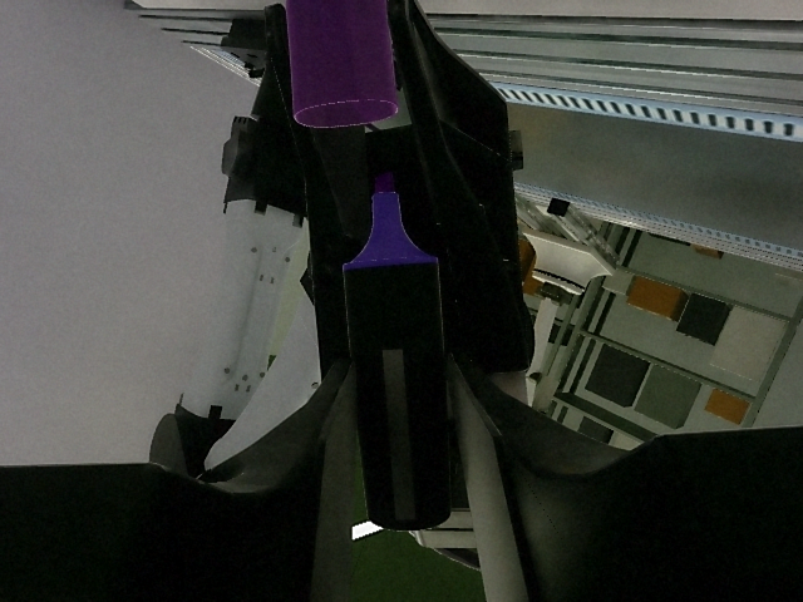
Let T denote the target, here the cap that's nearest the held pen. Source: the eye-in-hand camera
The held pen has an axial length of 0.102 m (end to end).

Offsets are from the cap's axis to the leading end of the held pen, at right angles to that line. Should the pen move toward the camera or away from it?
toward
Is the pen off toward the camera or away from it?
away
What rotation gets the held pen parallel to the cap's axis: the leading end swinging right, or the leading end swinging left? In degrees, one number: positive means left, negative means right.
+0.7
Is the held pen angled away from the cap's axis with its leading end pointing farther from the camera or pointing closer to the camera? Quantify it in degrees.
0.8 deg closer
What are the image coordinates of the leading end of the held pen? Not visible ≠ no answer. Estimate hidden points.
[383, 172]
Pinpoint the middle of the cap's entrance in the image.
[346, 114]
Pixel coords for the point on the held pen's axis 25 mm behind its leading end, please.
[390, 258]
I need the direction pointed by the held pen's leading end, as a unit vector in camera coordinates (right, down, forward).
[-0.07, -1.00, 0.01]
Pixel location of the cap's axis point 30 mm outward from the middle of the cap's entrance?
[356, 230]
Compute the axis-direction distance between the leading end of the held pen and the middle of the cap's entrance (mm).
11.0
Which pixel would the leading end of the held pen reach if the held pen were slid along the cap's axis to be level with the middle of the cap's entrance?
[380, 134]
